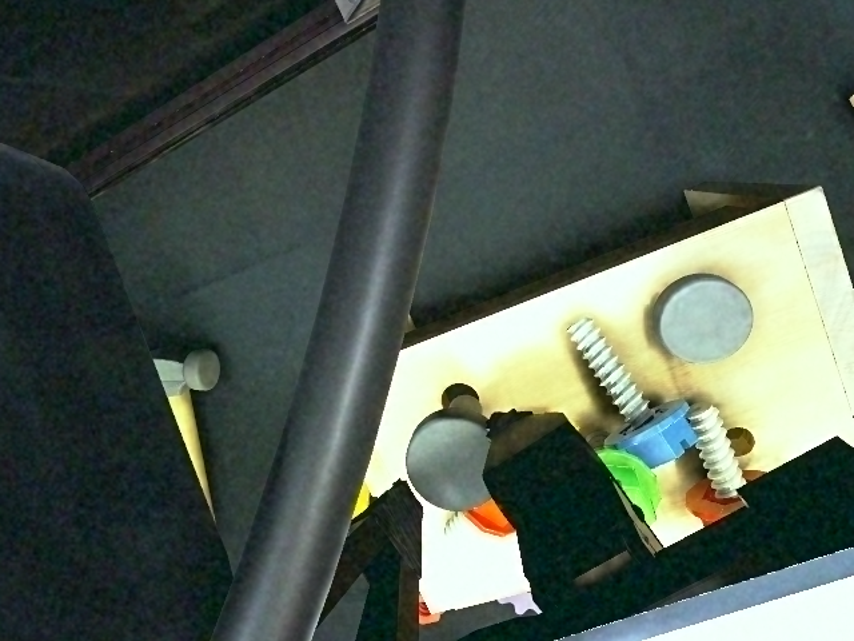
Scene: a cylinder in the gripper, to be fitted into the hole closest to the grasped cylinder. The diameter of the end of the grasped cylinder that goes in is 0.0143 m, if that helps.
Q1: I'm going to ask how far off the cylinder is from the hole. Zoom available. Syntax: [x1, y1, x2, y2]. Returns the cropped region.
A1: [390, 350, 530, 490]
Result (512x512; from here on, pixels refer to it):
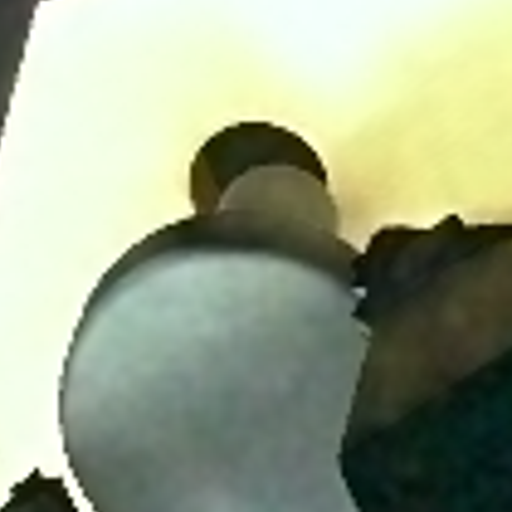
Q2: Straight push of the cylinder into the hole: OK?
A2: Not yet. Swing the cylinder's back end 6° to the far side, pivoting on its leading end. Shift the cylinder 3.3 mm left and 2.0 mm to the near side. Then push it straight in.
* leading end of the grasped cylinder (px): (278, 222)
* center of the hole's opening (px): (258, 187)
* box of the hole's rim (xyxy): [188, 121, 328, 252]
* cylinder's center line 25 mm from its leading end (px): (262, 301)
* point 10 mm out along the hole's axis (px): (248, 223)
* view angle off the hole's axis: 24°
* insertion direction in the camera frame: [0.17, -0.25, 0.95]
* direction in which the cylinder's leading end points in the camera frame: [0.13, -0.16, 0.98]
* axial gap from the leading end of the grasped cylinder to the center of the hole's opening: 3.4 mm
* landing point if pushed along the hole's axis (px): (281, 210)
